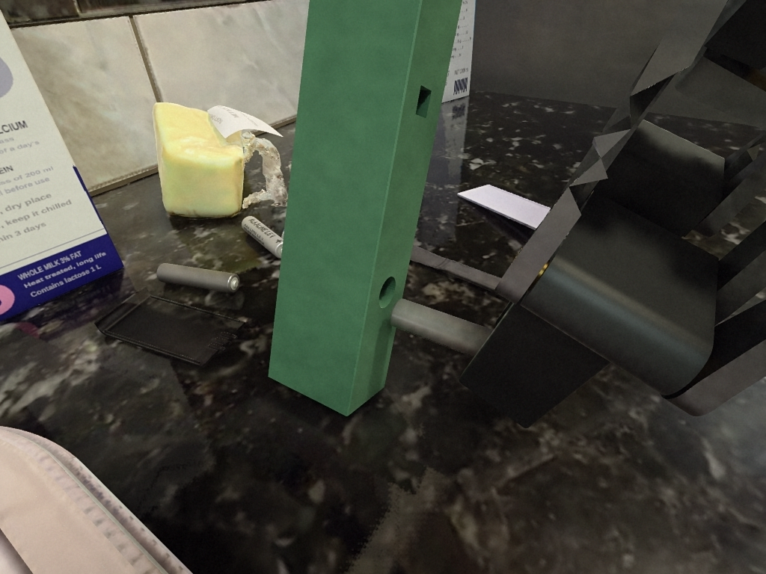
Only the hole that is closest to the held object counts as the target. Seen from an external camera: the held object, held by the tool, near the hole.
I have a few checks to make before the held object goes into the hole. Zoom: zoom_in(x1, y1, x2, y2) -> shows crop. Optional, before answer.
zoom_in(350, 200, 520, 370)
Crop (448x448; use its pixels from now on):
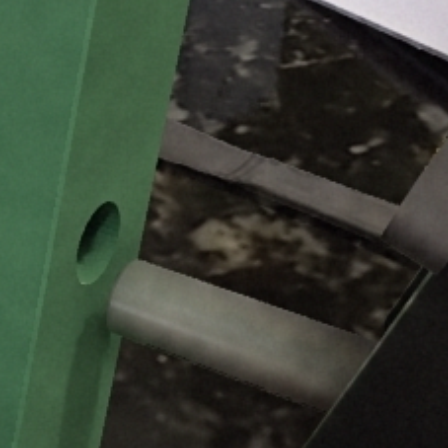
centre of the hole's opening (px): (98, 243)
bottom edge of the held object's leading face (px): (108, 331)
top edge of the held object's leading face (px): (134, 257)
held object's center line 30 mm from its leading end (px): (337, 373)
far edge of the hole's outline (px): (114, 249)
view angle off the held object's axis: 68°
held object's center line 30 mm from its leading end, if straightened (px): (338, 372)
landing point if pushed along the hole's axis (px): (100, 286)
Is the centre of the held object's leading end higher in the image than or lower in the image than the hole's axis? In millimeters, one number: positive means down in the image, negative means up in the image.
+5.3
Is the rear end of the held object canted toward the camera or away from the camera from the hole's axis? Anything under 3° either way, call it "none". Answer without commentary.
none
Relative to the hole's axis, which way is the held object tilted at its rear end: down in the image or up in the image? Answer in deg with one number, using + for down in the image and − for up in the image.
0
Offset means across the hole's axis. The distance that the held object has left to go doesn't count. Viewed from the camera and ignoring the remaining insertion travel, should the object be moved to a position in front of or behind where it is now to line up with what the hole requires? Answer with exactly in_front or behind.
in_front
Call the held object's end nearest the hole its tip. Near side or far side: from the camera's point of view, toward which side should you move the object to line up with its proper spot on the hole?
Near side
